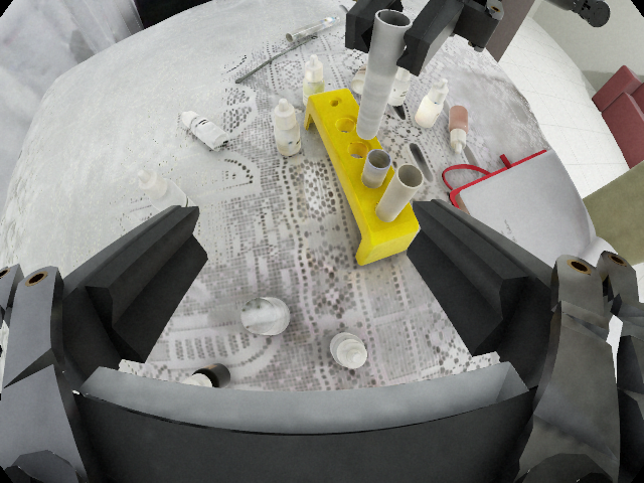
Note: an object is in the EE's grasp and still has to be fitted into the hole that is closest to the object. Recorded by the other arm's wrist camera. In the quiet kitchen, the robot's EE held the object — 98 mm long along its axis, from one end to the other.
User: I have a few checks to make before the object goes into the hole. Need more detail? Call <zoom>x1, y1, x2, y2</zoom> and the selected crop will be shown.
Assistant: <zoom>280, 80, 400, 200</zoom>
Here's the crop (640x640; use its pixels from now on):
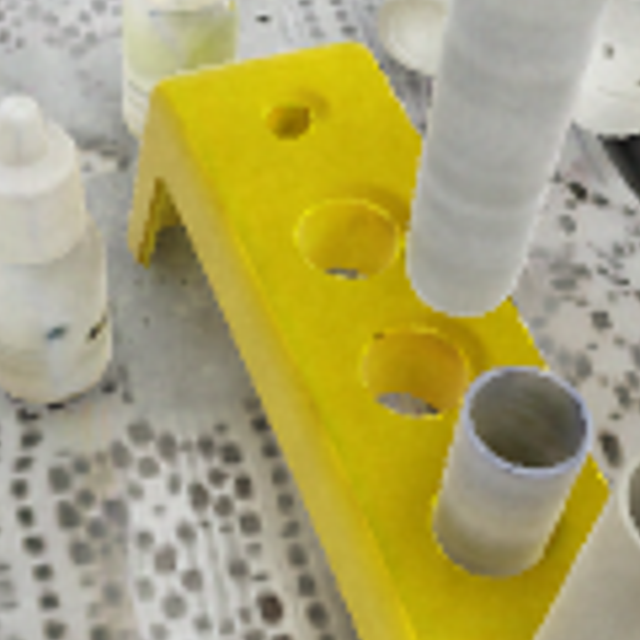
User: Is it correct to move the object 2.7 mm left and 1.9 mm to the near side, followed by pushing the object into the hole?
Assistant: Not yet. Tilt the object's upper end 4° to the far side, pivoting on its leading end. Then make that move, and guide it straight in.
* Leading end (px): (457, 283)
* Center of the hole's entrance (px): (415, 370)
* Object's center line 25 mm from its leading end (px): (485, 169)
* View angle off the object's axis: 36°
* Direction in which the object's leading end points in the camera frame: [0.00, 0.21, 0.98]
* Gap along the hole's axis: 19.7 mm
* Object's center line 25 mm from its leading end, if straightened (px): (489, 160)
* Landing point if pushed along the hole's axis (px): (435, 365)
